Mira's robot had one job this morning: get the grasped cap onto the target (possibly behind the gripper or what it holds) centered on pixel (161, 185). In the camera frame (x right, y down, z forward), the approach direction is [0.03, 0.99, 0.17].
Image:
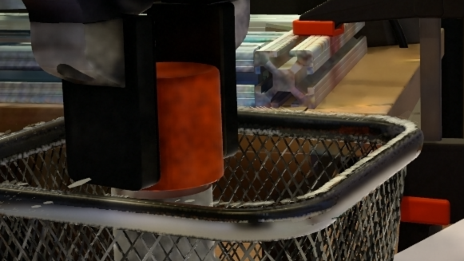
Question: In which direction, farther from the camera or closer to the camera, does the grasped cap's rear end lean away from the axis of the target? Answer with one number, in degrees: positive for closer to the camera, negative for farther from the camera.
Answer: +1

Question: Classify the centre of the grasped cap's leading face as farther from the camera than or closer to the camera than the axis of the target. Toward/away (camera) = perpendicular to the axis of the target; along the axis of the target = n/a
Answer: closer

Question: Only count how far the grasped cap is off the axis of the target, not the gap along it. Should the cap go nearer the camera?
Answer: No
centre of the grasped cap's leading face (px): (165, 176)
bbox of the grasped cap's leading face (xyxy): [106, 162, 223, 191]
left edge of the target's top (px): (110, 188)
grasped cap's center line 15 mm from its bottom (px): (162, 113)
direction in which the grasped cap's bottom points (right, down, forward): [0.03, 0.98, 0.18]
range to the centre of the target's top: 25.8 cm
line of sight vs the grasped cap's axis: 76 deg
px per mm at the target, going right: 4.2
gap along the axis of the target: 3.1 mm
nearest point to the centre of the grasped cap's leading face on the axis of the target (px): (161, 173)
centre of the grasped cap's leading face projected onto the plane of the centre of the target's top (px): (165, 188)
